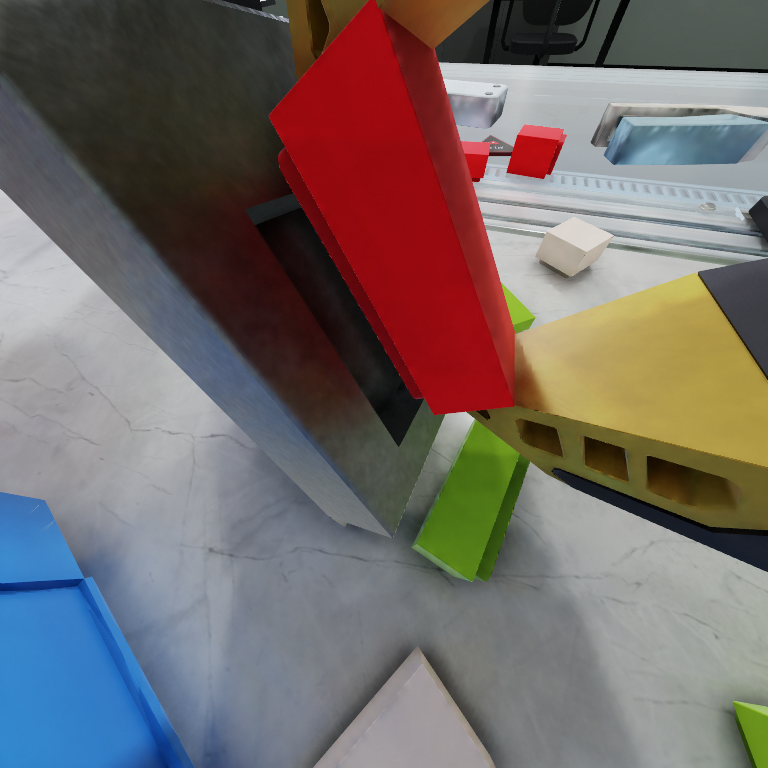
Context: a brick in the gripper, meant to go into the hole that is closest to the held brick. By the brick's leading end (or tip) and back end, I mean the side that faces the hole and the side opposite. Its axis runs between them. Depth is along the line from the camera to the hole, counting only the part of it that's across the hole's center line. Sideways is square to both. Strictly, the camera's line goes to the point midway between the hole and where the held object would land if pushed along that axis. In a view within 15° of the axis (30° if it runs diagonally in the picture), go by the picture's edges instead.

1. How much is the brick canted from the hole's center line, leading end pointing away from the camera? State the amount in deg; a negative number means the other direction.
-7
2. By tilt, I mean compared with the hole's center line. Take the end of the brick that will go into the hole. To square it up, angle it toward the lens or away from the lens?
Away from the lens
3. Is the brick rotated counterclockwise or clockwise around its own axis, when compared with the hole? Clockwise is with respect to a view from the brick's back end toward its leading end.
Counterclockwise
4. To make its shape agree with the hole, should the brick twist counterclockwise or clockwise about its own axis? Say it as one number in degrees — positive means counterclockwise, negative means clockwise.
-2
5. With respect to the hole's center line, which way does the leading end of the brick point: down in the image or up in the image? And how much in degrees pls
2° down
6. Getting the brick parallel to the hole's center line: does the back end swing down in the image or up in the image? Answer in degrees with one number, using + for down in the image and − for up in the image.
2
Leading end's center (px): [380, 284]
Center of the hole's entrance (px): [372, 321]
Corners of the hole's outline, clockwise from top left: [244, 209], [341, 177], [435, 376], [398, 447]
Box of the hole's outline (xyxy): [244, 177, 435, 447]
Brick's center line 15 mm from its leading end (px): [436, 259]
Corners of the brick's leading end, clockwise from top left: [269, 154], [339, 143], [435, 348], [415, 404]
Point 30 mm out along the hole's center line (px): [485, 288]
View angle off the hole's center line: 51°
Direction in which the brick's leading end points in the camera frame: [-0.82, 0.16, 0.54]
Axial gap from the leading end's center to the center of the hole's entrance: 5.6 mm
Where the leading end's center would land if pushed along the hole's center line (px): [363, 290]
